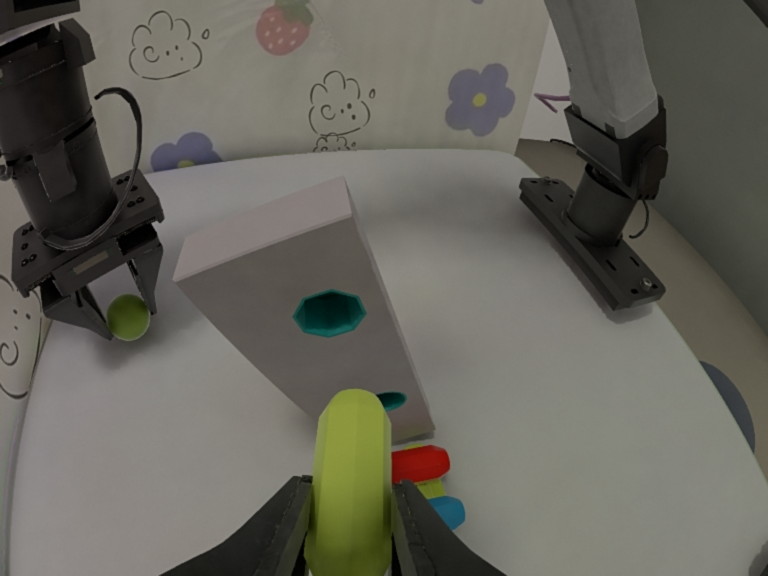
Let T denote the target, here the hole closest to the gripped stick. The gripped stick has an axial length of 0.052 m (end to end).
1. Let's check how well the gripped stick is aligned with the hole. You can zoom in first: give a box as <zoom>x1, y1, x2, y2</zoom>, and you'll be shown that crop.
<zoom>140, 156, 560, 576</zoom>
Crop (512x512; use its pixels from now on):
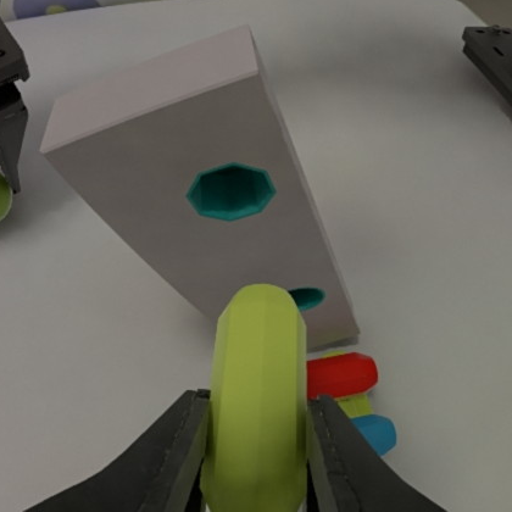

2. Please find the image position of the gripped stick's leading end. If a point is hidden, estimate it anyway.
[263, 298]

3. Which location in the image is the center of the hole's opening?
[231, 194]

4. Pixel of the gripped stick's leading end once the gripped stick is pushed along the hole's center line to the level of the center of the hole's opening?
[250, 217]

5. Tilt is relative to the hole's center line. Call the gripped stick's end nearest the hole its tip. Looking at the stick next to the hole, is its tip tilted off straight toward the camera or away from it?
Its tip is tilted off away from the camera.

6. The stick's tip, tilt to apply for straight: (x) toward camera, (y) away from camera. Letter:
x

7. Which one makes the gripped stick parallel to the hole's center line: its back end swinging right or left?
Right

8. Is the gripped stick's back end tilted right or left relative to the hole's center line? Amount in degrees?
Left, 11.1°

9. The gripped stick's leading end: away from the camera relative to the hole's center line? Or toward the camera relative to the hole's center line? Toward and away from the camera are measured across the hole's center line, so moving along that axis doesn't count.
Away

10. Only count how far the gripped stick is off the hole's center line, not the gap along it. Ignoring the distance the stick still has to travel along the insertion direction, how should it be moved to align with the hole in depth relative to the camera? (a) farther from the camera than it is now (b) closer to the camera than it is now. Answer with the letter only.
b

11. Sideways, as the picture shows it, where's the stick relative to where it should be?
Too far right

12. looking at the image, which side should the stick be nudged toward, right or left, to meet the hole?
left
